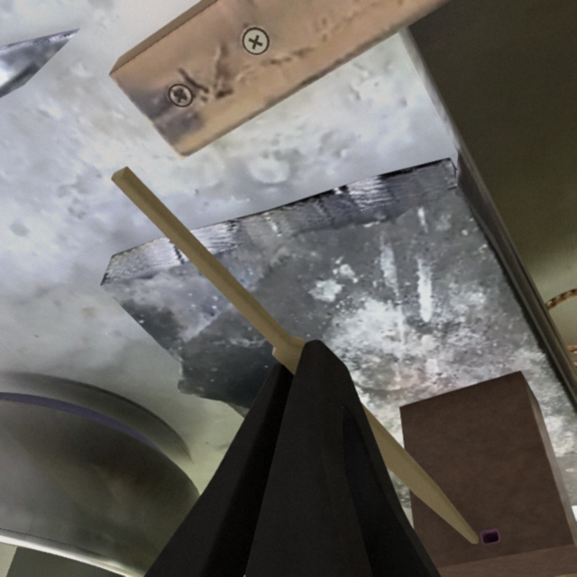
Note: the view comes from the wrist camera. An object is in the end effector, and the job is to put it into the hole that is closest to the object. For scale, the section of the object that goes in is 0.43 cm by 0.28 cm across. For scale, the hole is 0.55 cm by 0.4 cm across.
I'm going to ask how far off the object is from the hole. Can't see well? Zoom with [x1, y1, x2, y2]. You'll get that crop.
[430, 477, 530, 577]
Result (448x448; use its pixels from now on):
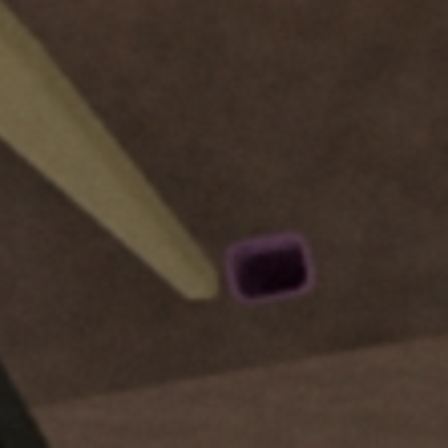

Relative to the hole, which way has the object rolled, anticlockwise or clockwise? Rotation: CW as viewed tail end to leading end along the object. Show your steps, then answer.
Across its leading end, its midline runs from (184, 283) to (218, 281)
Matched to the hole, that would run from (184, 285) to (218, 279)
So it's rolled about 7° clockwise
Answer: Clockwise

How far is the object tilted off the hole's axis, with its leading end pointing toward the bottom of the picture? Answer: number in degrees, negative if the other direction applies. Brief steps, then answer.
Leading end at (201, 282)
30 mm back along its center line: (54, 131)
If it were straight, that would be at (51, 122)
The difference has a component of 9.2 px toward the bottom of the picture
At about 14.17 px/mm, that's 9.2 / 14.17 = 0.6 mm
Its tail end leans asin(0.6 / 30) = 1° that way, so its leading end points toward the top of the picture
Answer: -1

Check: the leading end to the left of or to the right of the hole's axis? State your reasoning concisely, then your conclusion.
Leading end at (201, 282), hole at (269, 267)
Gap along the axis ≈ 5.8 mm
Pushed straight in, it lands at (227, 310)
Its miss has a component of 50.8 px to the left
Scale that way ≈ 12.97 px/mm
Offset = 50.8 / 12.97 = 3.9 mm
Answer: Left

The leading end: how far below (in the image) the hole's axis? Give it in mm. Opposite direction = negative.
2.4

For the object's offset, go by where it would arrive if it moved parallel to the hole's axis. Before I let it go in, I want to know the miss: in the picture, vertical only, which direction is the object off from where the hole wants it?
Down

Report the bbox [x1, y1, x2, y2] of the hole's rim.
[228, 234, 310, 300]

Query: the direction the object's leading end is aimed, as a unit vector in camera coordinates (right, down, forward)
[0.53, 0.60, 0.60]
